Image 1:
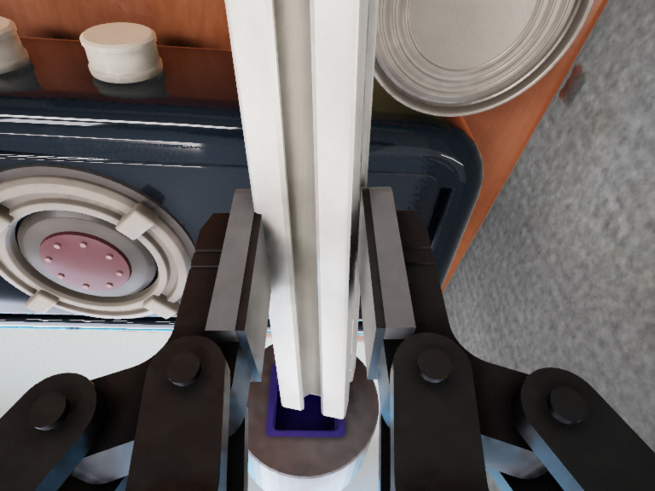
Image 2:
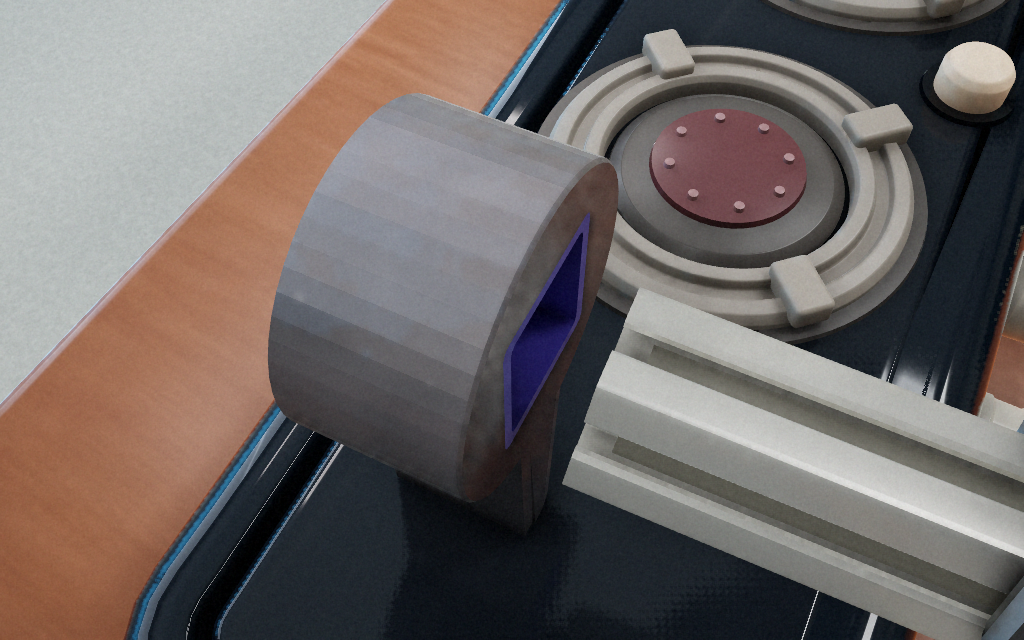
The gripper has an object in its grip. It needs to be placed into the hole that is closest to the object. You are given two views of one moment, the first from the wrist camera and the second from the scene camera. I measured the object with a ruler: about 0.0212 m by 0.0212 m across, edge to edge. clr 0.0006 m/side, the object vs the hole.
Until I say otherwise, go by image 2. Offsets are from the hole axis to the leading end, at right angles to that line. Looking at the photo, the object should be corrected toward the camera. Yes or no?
No
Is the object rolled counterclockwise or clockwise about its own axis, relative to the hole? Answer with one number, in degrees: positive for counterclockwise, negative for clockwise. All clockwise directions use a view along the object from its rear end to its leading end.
-14
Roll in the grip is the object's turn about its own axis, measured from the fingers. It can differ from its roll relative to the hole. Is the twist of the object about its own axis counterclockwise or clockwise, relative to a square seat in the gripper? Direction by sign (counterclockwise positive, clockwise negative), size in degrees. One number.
-13
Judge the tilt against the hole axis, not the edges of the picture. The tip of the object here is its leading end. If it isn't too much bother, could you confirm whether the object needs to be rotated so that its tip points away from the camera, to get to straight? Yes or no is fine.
Yes
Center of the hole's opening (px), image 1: [306, 398]
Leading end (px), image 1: [319, 384]
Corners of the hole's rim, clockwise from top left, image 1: [276, 368], [337, 369], [339, 430], [272, 430]
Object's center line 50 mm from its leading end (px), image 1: [316, 276]
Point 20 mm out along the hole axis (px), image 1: [308, 369]
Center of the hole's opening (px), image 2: [546, 334]
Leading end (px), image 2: [601, 385]
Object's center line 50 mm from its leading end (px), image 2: [960, 529]
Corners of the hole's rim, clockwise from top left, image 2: [583, 228], [575, 320], [511, 435], [510, 351]
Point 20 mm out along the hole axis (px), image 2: [679, 388]
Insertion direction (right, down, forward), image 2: [-0.90, -0.37, 0.25]
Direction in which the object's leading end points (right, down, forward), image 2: [-0.92, -0.36, 0.14]
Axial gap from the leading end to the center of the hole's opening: 10 mm
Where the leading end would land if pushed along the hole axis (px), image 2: [533, 357]
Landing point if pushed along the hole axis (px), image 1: [318, 397]
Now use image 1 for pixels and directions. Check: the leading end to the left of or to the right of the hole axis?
Right
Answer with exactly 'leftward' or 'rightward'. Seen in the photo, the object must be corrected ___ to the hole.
leftward
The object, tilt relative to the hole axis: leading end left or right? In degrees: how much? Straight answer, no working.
Right, 4 degrees
